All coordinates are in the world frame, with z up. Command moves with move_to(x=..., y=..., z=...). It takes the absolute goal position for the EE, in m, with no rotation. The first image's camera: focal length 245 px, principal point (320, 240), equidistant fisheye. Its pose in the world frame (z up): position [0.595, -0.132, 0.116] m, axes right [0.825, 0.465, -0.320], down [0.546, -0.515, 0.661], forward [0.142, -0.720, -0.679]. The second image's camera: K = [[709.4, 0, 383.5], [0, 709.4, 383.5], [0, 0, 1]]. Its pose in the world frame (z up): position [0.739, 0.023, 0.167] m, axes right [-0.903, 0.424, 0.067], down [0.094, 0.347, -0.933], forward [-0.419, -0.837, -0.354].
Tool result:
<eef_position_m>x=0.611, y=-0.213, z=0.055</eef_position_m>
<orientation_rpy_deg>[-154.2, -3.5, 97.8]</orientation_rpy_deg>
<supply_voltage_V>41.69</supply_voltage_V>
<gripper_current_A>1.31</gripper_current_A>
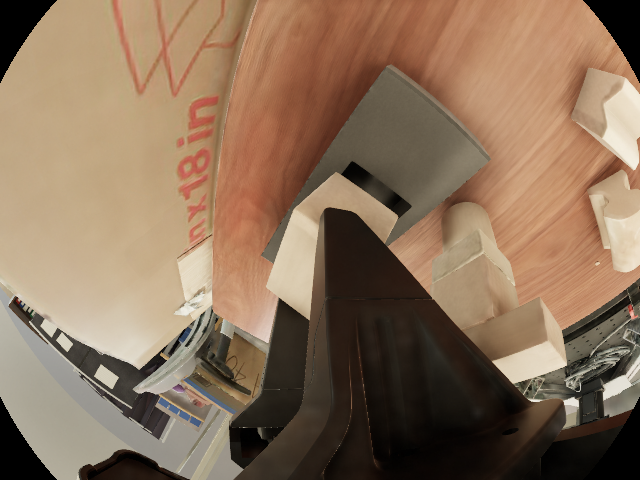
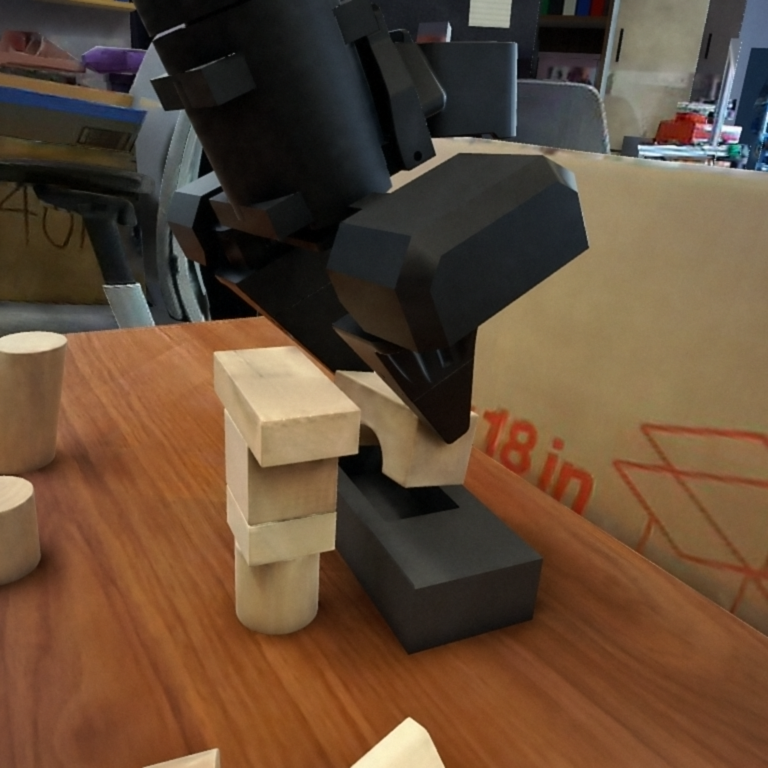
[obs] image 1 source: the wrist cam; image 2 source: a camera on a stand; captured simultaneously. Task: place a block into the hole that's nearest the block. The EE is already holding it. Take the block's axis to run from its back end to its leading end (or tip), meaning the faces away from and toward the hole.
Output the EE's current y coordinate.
-0.213 m

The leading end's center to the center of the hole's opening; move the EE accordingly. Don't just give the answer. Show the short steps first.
Now at x=0.611, y=-0.213, z=0.055
Move by x=0.000, y=0.000, z=-0.008
x: 0.611 + 0.000 = 0.611
y: -0.213 + 0.000 = -0.213
z: 0.055 - 0.008 = 0.047
Answer: move_to(x=0.611, y=-0.213, z=0.047)
